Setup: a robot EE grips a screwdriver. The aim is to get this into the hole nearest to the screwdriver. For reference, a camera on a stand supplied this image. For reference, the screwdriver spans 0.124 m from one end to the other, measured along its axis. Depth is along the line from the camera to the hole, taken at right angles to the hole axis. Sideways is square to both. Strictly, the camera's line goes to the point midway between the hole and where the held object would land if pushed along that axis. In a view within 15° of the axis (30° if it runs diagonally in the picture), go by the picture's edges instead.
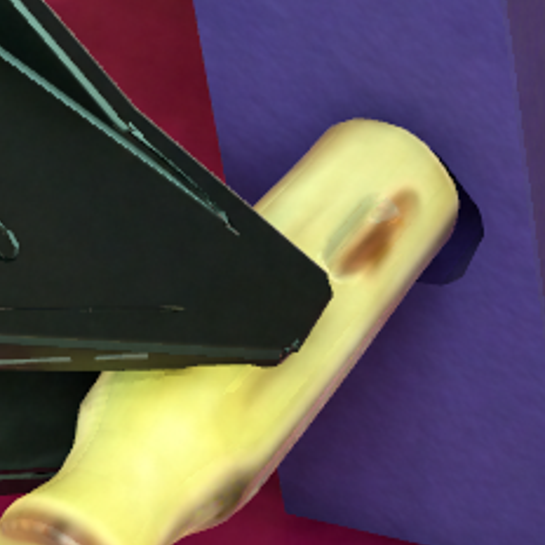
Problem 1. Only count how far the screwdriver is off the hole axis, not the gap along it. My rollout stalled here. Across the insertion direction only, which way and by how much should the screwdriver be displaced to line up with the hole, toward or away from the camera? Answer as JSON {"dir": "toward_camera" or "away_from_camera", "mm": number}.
{"dir": "away_from_camera", "mm": 5}
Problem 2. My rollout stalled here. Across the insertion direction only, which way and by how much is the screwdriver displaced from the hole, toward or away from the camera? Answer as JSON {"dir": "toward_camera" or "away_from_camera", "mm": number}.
{"dir": "toward_camera", "mm": 5}
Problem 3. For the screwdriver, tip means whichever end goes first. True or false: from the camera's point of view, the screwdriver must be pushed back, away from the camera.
True
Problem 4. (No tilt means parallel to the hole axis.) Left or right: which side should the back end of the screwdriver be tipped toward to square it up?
Right
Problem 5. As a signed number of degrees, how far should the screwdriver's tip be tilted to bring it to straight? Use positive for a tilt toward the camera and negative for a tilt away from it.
-5°
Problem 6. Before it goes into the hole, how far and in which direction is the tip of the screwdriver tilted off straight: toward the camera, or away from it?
5° toward the camera
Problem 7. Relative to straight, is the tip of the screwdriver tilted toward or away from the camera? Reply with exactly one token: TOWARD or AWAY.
TOWARD
